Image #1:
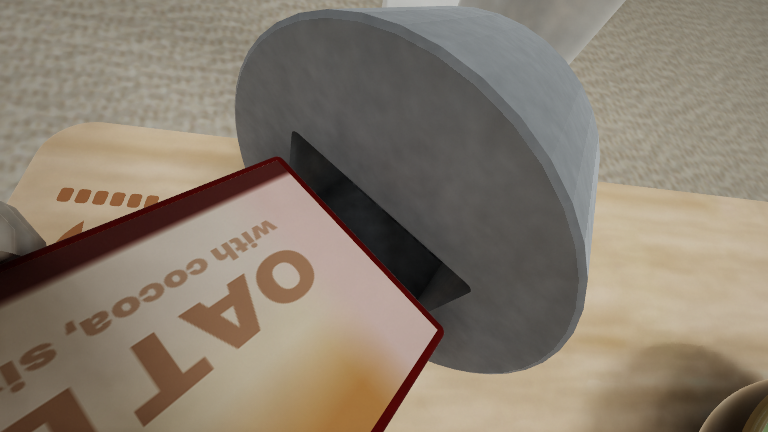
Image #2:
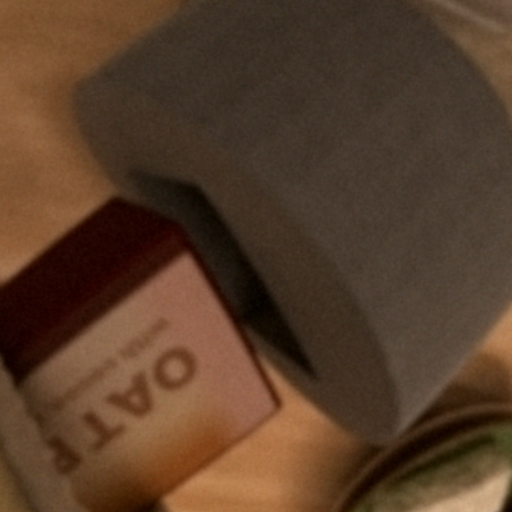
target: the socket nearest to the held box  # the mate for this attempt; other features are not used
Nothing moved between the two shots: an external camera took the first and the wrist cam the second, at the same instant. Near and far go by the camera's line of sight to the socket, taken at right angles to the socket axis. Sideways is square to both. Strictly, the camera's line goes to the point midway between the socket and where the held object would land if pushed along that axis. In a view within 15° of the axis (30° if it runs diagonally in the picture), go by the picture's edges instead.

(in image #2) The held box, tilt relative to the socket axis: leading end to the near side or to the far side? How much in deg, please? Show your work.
If it were straight, the held box would be seen about 81° from end-on
It's seen about 80° from end-on
Its back end leans 81 - 80 = 1° to the near side, so its leading end points to the far side
Answer: far side, 1°
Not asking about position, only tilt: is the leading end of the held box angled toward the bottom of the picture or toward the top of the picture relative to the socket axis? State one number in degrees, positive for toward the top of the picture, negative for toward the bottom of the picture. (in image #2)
-4
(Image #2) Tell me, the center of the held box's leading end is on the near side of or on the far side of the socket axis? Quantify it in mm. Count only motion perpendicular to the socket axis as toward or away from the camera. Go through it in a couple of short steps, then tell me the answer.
Image #2: leading end at [203, 295], socket at [225, 271]
Image #1: leading end at [340, 265], socket at [355, 243]
Let g be the gap along the axis, d the offset away from image #2's camera, and s the offset downward in image #2
s ≈ 0.8 mm
In image #2 it looks 8.7 mm out along the axis: 0.98 g + 0.22 d = 8.7
In image #1 it looks 1.8 mm across the axis (down is positive): 0.64 d + 0.77 s = 1.8
Solving: g = 8.5 mm, d = 1.8 mm
Answer: far side, 1.8 mm
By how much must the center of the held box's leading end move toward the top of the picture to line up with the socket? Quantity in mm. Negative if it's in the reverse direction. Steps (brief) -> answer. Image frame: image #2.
Leading end at [203, 295], socket at [225, 271]
Gap along the axis ≈ 8.5 mm
Pushed straight in, it lands at [226, 274]
Its miss has a component of 3.1 px toward the bottom of the picture
Scale that way ≈ 3.88 px/mm
Offset = 3.1 / 3.88 = 0.8 mm
Answer: 0.8
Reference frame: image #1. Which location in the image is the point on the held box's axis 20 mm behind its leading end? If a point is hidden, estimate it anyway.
[283, 312]
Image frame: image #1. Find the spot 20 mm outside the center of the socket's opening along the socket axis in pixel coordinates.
[308, 286]
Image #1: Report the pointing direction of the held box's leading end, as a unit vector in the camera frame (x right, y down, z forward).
[0.63, -0.49, 0.60]
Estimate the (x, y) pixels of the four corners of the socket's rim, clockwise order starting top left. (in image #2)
[123, 169], [199, 184], [322, 385], [238, 321]
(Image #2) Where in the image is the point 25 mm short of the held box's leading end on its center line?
[127, 353]
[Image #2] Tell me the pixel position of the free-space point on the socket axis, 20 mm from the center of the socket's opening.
[168, 321]
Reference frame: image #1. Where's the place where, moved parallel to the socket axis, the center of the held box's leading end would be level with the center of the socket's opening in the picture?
[358, 248]
